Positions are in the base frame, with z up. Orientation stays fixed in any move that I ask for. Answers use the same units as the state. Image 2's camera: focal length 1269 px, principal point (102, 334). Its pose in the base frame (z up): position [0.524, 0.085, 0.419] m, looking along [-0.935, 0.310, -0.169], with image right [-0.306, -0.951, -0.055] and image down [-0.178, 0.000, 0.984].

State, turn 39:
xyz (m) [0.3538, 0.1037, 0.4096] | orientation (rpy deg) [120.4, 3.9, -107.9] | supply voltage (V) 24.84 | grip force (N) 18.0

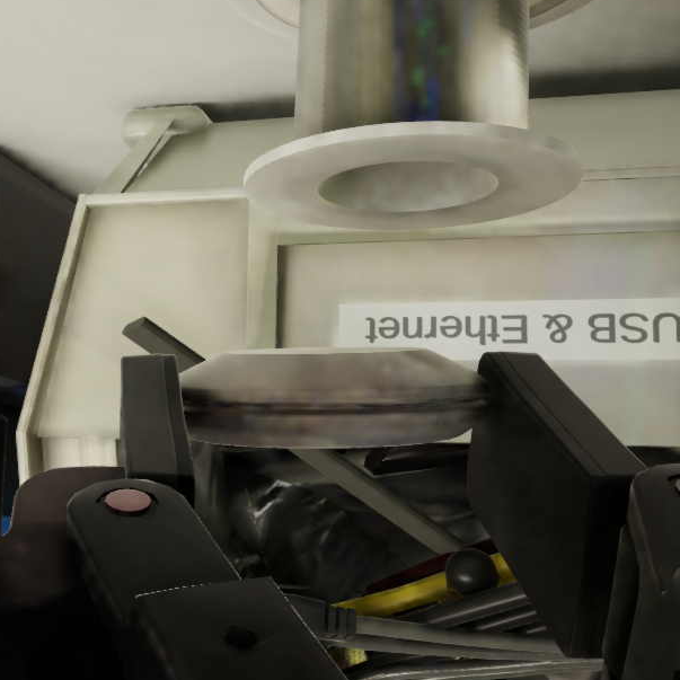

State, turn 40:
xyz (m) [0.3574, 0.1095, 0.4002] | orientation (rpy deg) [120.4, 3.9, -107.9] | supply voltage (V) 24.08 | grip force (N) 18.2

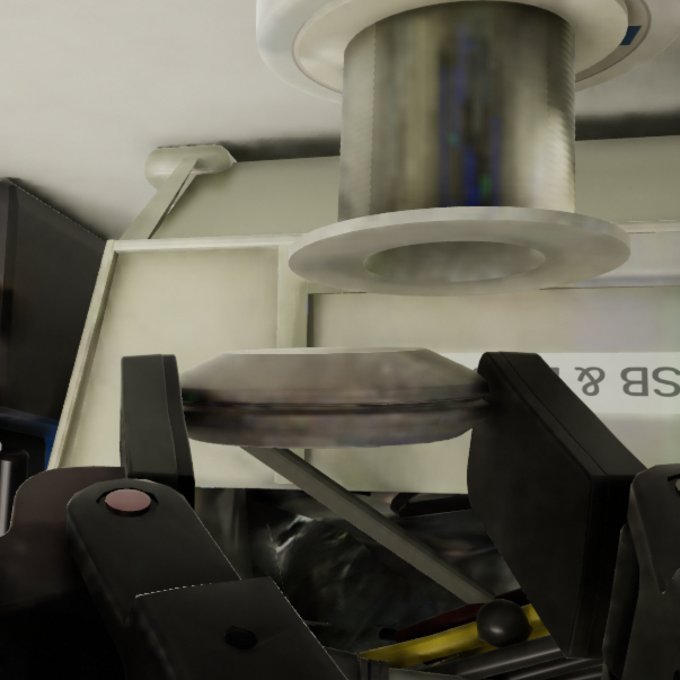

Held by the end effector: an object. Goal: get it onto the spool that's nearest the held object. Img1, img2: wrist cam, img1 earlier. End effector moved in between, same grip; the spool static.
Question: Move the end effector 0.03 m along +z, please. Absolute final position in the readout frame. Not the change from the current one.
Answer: [0.3574, 0.1095, 0.4302]

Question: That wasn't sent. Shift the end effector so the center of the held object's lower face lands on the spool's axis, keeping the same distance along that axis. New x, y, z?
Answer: [0.3548, 0.0931, 0.4002]
